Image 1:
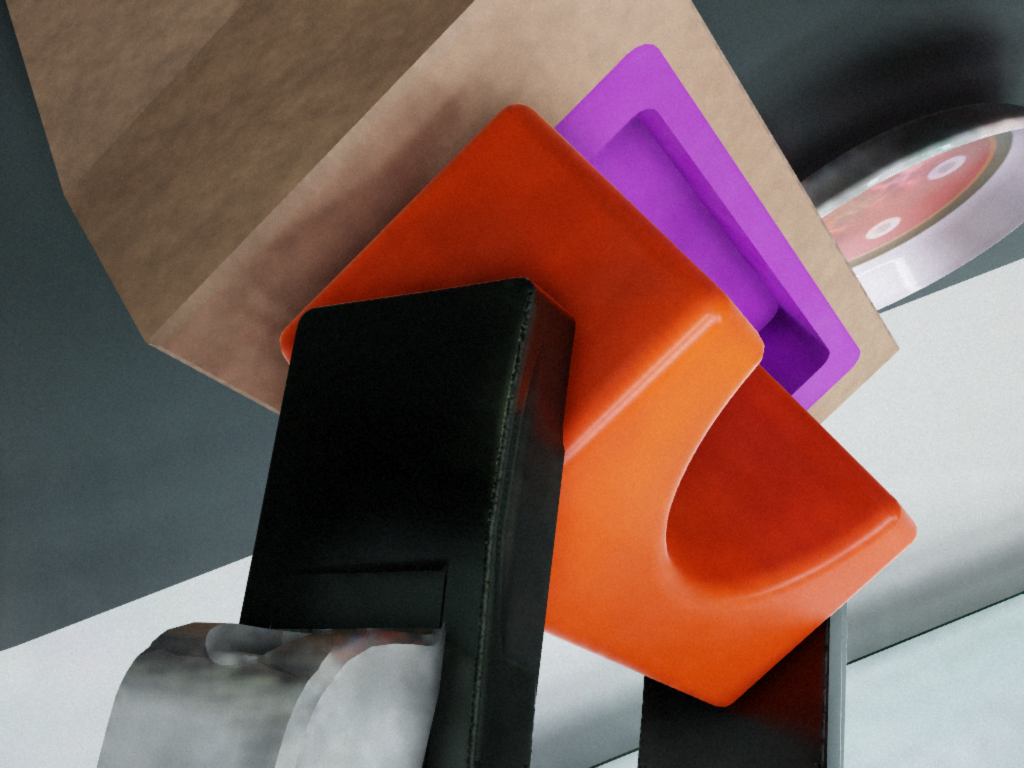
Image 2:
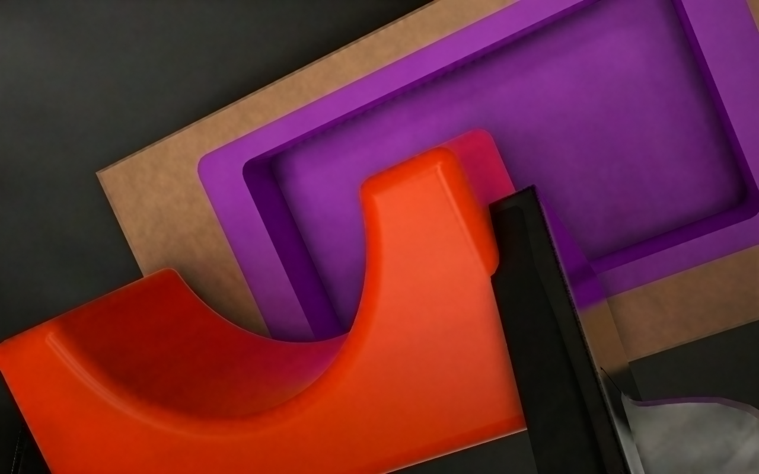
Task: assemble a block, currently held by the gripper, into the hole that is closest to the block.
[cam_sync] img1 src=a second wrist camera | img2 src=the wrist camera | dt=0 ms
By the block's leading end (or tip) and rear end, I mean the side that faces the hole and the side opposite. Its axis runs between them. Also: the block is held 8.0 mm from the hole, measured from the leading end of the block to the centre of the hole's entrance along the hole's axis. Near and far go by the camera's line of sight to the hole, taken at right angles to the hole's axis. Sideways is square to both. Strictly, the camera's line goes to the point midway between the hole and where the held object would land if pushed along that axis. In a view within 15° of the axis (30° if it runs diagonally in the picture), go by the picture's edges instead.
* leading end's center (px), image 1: (554, 353)
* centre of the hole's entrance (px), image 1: (653, 351)
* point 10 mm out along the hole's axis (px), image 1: (703, 402)
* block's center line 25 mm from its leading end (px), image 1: (697, 522)
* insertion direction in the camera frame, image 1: [-0.51, -0.62, 0.60]
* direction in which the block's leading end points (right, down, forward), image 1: [-0.50, -0.63, 0.60]
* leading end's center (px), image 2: (333, 306)
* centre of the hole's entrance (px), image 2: (480, 186)
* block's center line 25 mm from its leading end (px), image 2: (263, 368)
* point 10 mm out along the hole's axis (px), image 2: (469, 196)
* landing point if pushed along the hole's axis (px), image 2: (350, 292)
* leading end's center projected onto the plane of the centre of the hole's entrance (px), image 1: (514, 309)
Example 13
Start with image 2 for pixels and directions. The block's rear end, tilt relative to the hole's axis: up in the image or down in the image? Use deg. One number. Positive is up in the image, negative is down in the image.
-1
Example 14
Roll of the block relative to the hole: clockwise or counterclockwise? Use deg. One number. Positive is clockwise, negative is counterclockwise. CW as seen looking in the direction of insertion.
0
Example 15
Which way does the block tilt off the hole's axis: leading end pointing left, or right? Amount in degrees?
0 deg
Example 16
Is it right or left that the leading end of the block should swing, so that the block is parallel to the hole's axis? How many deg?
0 deg
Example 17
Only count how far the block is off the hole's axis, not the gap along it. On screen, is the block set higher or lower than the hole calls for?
lower
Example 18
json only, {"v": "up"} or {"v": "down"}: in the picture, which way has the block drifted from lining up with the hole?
{"v": "down"}
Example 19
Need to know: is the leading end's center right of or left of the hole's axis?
left
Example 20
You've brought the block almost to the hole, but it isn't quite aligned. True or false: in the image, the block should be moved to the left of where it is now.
False
